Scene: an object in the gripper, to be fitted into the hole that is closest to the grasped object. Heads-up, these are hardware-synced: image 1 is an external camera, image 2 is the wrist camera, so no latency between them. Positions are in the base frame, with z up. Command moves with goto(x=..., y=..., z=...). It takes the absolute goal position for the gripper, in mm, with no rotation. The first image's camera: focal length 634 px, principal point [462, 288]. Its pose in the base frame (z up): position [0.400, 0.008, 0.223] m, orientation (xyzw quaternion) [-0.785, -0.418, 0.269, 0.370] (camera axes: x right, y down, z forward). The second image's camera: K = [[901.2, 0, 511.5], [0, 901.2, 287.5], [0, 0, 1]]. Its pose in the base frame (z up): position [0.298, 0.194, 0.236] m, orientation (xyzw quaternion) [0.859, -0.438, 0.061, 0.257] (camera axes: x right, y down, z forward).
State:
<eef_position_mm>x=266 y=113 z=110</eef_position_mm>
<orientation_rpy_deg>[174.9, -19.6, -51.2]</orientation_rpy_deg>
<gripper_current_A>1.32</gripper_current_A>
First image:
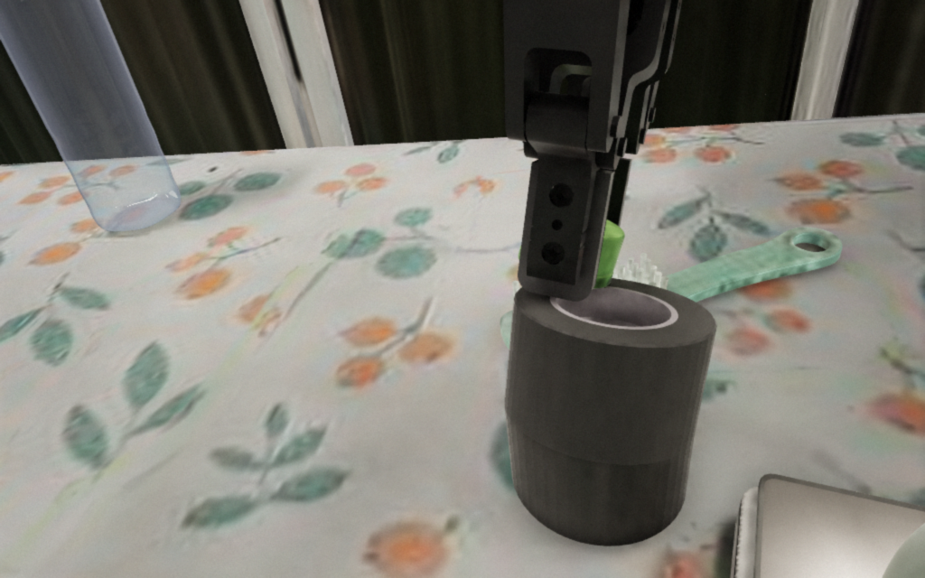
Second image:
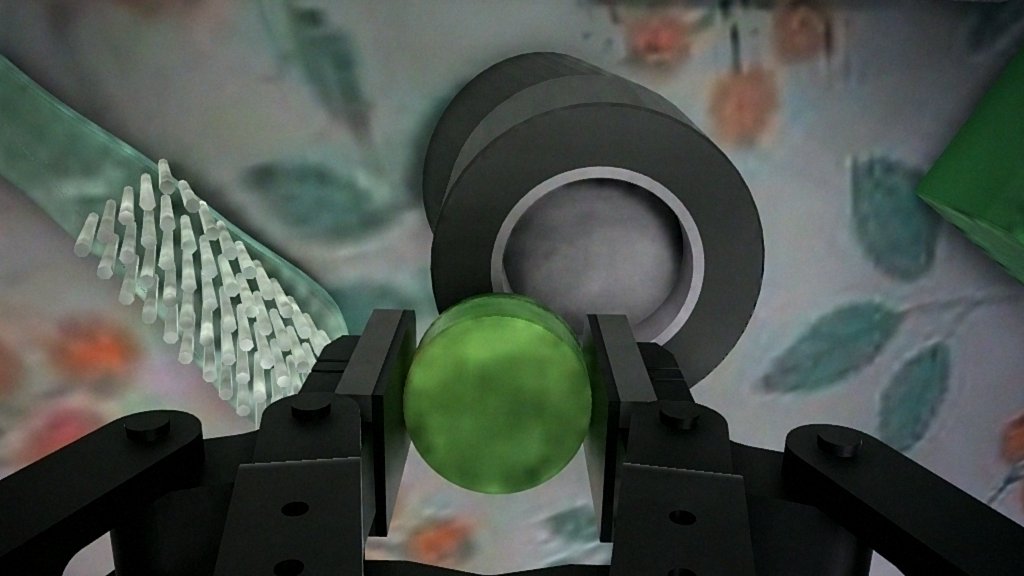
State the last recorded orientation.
[174.9, -19.6, -51.2]
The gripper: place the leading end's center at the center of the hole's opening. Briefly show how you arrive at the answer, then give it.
Now at x=266 y=113 z=110
Move by x=25 y=-2 z=1
x: 266 + 25 = 291
y: 113 - 2 = 111
z: 110 + 1 = 111
Final answer: goto(x=291, y=111, z=111)
